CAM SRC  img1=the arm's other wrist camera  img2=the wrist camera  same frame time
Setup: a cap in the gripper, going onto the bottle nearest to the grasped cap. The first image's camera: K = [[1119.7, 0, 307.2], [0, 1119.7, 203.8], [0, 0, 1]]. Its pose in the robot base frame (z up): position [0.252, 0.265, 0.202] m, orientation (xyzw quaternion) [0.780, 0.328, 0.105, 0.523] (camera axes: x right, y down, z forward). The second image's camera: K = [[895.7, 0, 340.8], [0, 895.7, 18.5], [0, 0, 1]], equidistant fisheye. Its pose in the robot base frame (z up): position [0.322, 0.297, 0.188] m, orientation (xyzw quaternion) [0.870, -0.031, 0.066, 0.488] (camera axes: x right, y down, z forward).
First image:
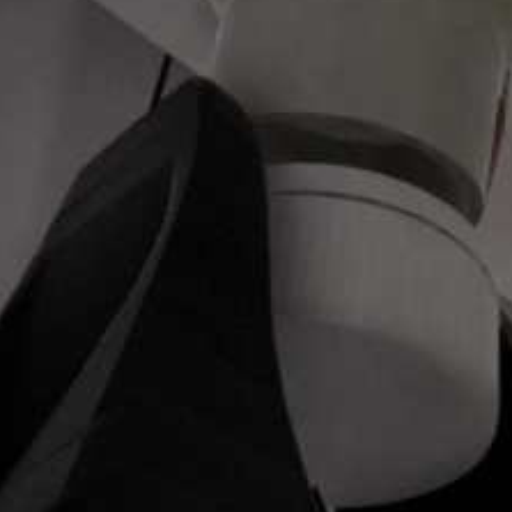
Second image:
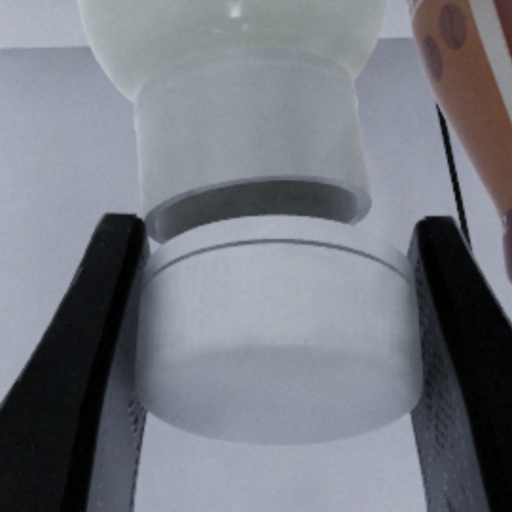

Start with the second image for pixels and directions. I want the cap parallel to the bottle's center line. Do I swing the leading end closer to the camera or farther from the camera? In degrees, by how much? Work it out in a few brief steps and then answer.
If it were straight, the cap would be seen about 76° from end-on
It's seen about 61° from end-on
Its back end leans 76 - 61 = 15° closer to the camera, so its leading end points farther from the camera
Final answer: closer, 15 deg
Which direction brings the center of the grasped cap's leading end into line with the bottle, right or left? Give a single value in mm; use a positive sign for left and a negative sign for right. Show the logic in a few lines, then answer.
Leading end at (278, 291), bottle at (258, 219)
Gap along the axis ≈ 10.6 mm
Pushed straight on, it lands at (269, 222)
Its miss has a component of 11.3 px right
Scale that way ≈ 6.88 px/mm
Offset = 11.3 / 6.88 = 1.6 mm
Final answer: 1.6
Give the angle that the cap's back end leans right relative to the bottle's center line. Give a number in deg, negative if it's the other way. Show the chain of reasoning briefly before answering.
Leading end at (278, 291)
10 mm back along its center line: (278, 353)
If it were straight, that would be at (287, 359)
The difference has a component of 7.7 px left
At about 7.29 px/mm, that's 7.7 / 7.29 = 1.1 mm
Its back end leans asin(1.1 / 10) = 6° that way, so its leading end points right
Final answer: -6
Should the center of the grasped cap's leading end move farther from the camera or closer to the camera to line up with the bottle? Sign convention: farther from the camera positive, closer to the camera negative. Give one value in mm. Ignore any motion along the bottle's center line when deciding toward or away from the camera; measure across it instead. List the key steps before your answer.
The second image: leading end at (278, 291), bottle at (258, 219)
The first image: leading end at (318, 285), bottle at (334, 190)
Let g be the gap along the axis, d the offset away from the second image's camera, and s the offset to the right in the second image
s ≈ 1.6 mm
In the second image it looks 10.5 mm out along the axis: 0.95 g + 0.33 d = 10.5
In the first image it looks 0.3 mm across the axis (right is positive): -0.61 d + 0.8 s = 0.3
Solving: g = 10.5 mm, d = 1.6 mm
Final answer: -1.6
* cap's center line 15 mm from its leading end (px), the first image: (307, 403)
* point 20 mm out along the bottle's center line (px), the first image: (302, 359)
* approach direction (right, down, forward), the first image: [0.18, -0.88, 0.43]
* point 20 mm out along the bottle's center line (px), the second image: (274, 354)
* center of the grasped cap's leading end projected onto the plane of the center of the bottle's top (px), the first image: (334, 200)
